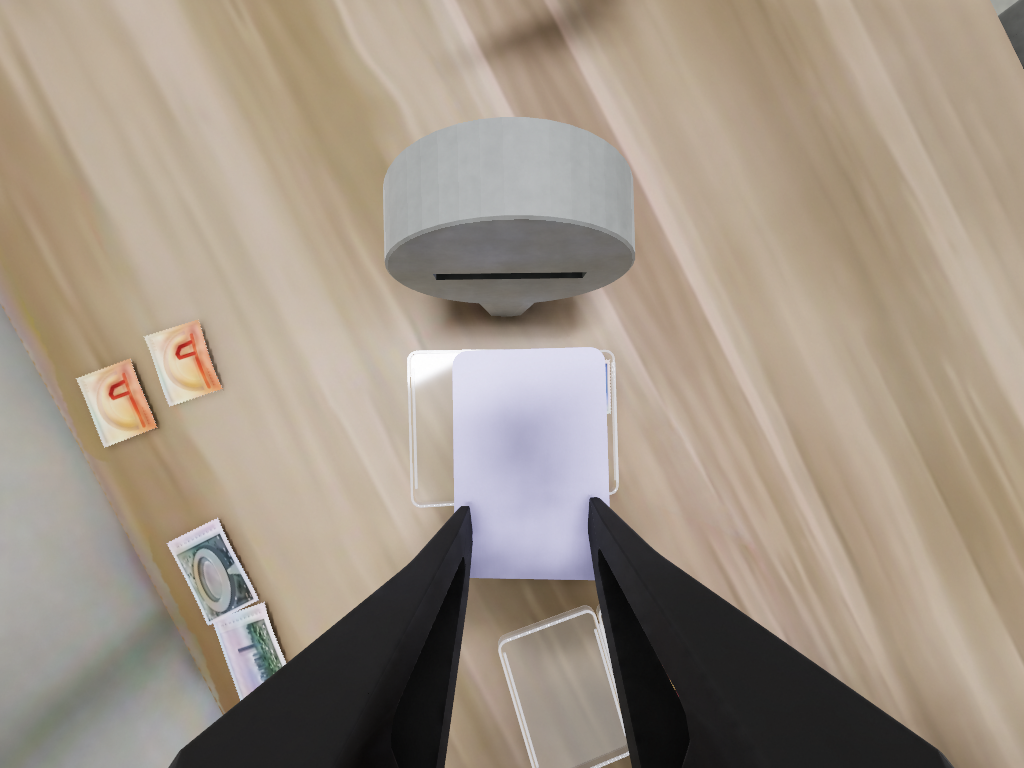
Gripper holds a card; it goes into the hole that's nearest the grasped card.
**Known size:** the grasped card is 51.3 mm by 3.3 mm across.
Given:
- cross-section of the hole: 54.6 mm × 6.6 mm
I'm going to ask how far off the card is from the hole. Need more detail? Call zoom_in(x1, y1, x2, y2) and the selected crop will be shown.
zoom_in(310, 120, 860, 670)
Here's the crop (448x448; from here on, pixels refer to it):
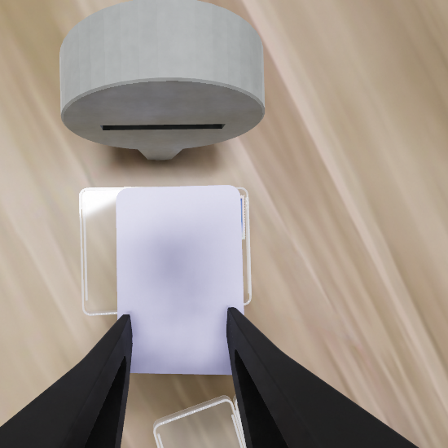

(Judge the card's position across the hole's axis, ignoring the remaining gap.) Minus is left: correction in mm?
-5 mm

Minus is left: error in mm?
5 mm

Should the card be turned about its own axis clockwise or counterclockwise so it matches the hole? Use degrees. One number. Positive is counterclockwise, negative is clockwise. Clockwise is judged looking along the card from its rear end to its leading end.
-6

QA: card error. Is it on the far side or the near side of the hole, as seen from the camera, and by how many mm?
Near side, 7 mm

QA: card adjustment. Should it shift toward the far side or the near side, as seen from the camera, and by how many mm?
Far side, 7 mm

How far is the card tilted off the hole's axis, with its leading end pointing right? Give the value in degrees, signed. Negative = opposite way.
0

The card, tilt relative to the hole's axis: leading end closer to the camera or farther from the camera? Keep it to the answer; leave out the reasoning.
Farther

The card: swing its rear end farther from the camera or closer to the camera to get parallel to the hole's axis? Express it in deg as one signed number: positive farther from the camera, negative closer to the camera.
2

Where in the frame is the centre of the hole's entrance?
(163, 127)

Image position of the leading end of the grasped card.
(177, 187)

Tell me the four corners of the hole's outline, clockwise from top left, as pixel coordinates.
(100, 125), (225, 123), (221, 128), (102, 130)

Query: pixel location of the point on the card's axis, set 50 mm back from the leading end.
(179, 307)

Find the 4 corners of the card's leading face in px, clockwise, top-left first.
(119, 188), (236, 184), (234, 185), (121, 189)

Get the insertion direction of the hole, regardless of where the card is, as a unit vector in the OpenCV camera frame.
[-0.03, -1.00, 0.01]

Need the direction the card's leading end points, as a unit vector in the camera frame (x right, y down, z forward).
[-0.02, -1.00, 0.04]

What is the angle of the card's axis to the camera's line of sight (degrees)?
82°

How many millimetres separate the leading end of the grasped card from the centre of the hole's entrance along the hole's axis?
28 mm

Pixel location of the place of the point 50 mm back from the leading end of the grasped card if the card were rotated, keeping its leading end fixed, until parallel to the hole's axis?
(180, 306)

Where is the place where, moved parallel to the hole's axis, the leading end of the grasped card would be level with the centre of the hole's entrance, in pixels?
(175, 121)
